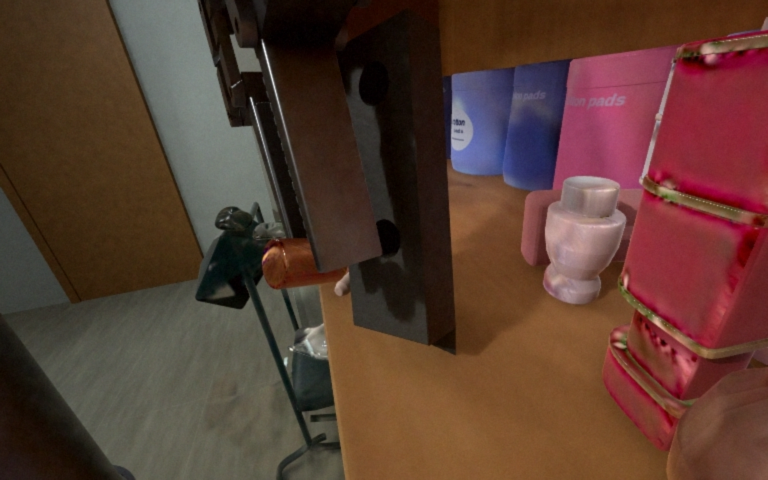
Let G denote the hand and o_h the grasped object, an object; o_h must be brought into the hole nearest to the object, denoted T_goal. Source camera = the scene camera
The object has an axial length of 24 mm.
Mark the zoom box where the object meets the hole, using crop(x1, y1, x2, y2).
crop(230, 170, 430, 370)
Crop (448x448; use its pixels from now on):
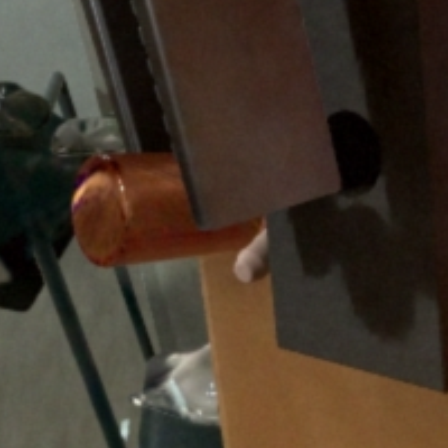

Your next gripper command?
Swing the object's tail end 8° down in the image, pivoting on its leading end. Shift the object 0.4 cm up in the image and 0.3 cm toward the camera. Then guide it straight in.

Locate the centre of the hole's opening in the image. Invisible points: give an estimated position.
(347,154)

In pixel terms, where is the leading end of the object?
(236,202)

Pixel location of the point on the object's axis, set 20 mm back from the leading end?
(125,208)

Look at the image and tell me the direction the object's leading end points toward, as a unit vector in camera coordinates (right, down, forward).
[0.67, 0.00, 0.74]

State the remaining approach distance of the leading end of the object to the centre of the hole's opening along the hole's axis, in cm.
2.6 cm

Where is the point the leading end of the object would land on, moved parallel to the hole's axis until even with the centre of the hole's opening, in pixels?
(341,176)
